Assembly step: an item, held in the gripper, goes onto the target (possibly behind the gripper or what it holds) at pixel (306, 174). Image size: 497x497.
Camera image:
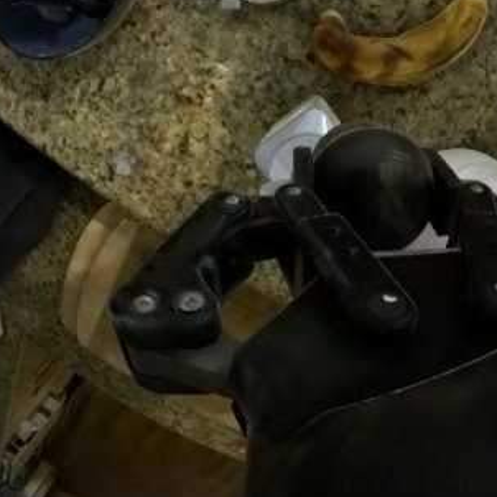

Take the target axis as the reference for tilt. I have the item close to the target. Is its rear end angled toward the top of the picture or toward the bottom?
Bottom
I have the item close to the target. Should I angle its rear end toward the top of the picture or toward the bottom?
Top
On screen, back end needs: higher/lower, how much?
Higher, 5°
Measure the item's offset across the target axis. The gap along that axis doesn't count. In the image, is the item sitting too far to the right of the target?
Yes
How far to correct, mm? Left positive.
25 mm
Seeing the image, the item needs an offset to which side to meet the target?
The left
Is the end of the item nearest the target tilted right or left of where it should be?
left
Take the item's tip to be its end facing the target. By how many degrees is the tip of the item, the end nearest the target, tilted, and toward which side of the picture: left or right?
4° to the left
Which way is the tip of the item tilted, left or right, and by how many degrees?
Left, 4 degrees
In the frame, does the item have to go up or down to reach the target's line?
It has to go down in the frame.
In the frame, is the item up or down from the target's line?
It's up from the line in the frame.
